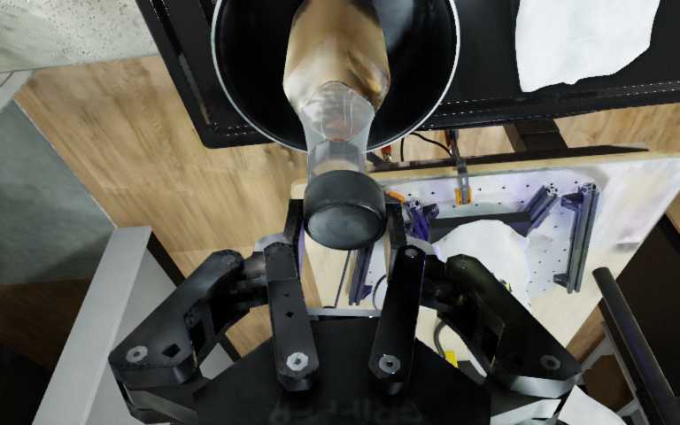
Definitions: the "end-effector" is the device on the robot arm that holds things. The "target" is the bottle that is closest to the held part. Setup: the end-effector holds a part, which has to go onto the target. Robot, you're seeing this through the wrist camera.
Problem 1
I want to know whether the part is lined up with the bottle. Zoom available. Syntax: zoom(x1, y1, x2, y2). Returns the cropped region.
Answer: zoom(170, 70, 420, 320)
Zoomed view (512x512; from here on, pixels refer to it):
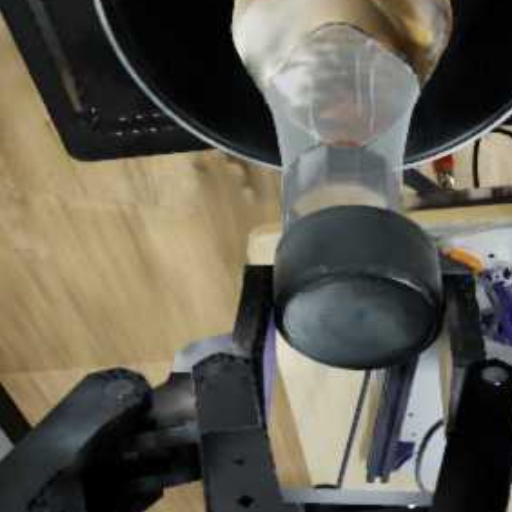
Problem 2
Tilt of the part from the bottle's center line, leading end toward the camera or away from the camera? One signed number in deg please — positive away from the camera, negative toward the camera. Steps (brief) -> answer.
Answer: Leading end at (356, 261)
10 mm back along its center line: (357, 292)
If it were straight, that would be at (357, 292)
The difference has a component of 0.4 px away from the camera
At about 2.8 px/mm, that's 0.4 / 2.8 = 0.1 mm
Its back end leans asin(0.1 / 10) = 1° that way, so its leading end points toward the camera
Answer: -1
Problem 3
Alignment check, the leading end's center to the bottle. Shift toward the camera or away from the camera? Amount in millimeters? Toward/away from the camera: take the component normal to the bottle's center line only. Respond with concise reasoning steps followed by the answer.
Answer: Leading end at (356, 261), bottle at (341, 226)
Gap along the axis ≈ 32.2 mm
Pushed straight on, it lands at (354, 172)
Its miss has a component of 53.9 px toward the camera
Scale that way ≈ 2.68 px/mm
Offset = 53.9 / 2.68 = 20.1 mm
Answer: 20.1 mm away
